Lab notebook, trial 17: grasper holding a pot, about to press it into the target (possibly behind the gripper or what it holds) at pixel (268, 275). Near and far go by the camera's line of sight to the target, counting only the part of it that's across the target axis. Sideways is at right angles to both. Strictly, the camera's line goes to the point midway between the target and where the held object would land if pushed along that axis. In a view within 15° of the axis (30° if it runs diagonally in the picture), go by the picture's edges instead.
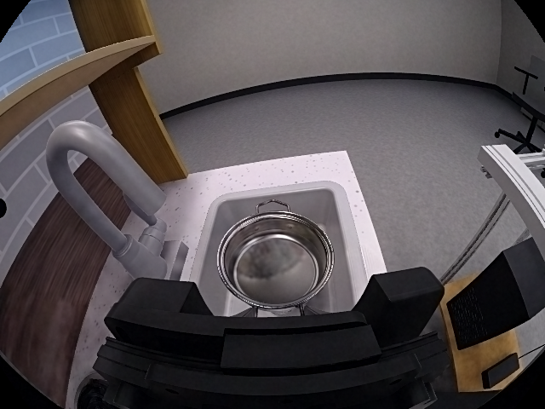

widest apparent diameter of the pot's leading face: 86 px
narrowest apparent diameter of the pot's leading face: 74 px
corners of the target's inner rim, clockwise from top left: [218, 200], [332, 185], [364, 394], [178, 384]
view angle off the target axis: 29 degrees
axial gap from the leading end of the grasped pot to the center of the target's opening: 8 mm
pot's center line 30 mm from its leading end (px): [275, 252]
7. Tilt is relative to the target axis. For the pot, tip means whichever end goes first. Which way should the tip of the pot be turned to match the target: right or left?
Right
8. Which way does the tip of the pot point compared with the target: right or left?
Left
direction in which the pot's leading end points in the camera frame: [0.03, 0.73, 0.68]
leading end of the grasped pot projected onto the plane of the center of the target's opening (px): [277, 274]
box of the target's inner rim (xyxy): [178, 185, 364, 394]
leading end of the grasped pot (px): [275, 270]
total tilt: 11 degrees
